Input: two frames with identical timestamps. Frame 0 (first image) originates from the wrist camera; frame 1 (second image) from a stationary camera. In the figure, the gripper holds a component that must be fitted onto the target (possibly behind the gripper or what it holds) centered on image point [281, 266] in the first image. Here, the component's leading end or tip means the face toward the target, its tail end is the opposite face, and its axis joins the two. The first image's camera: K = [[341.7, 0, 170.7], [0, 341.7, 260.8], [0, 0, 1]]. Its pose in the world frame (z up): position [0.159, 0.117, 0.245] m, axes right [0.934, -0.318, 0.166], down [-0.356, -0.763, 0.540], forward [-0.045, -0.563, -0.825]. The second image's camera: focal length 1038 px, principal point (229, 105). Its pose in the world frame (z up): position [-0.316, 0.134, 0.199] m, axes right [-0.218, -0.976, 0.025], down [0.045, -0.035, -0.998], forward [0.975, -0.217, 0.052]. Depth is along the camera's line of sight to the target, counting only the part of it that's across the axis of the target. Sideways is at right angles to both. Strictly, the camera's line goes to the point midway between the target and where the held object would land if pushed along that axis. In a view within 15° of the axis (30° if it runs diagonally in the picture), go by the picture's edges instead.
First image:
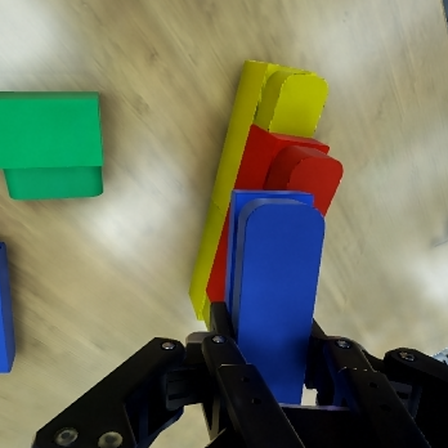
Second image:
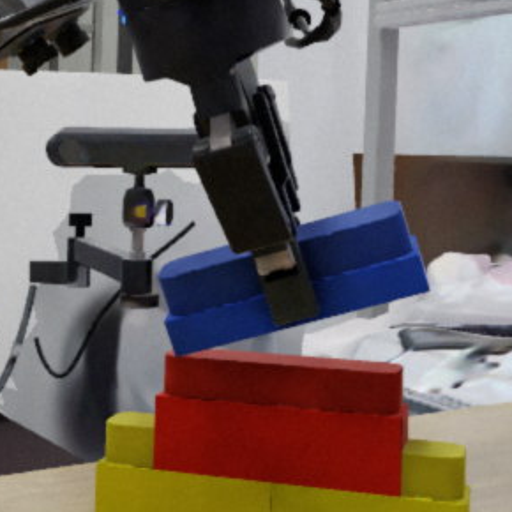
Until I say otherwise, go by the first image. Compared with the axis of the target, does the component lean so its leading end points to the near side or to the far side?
Far side
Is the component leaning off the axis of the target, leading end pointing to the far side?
Yes
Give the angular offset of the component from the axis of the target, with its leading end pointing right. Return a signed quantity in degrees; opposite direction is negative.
1.2
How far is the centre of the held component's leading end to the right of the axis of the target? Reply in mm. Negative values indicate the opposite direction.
-26.7
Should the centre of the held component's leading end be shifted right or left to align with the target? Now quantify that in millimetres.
26.7 mm right
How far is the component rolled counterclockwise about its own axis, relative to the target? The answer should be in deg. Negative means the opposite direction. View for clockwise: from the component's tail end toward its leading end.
7.8
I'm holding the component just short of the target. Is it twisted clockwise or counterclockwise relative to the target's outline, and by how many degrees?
Counterclockwise, 7.8 degrees.
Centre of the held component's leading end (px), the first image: (254, 318)
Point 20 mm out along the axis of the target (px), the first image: (297, 287)
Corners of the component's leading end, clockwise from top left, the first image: (231, 189), (300, 191), (273, 424), (217, 421)
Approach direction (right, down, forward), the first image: [-0.17, -0.54, 0.83]
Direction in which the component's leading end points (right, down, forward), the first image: [0.07, -0.27, 0.96]
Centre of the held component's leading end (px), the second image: (301, 312)
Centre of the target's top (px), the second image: (282, 359)
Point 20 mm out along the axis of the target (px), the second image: (283, 320)
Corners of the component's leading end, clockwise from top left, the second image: (184, 332), (425, 269), (430, 291), (175, 357)
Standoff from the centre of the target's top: 27.7 mm
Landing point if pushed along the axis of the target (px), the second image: (300, 369)
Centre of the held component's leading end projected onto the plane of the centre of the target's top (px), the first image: (236, 285)
